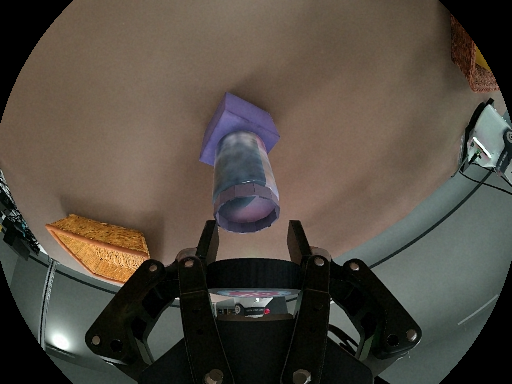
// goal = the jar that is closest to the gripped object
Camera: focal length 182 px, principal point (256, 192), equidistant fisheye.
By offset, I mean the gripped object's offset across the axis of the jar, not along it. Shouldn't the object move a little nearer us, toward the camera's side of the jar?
No
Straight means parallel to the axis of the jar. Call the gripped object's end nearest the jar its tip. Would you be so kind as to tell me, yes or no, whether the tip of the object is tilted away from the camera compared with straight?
No
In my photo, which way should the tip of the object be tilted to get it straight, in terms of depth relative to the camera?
Away from the camera
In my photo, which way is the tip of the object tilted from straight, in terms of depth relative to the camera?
Toward the camera
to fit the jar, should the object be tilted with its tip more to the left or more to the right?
left
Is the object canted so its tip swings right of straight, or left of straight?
Right
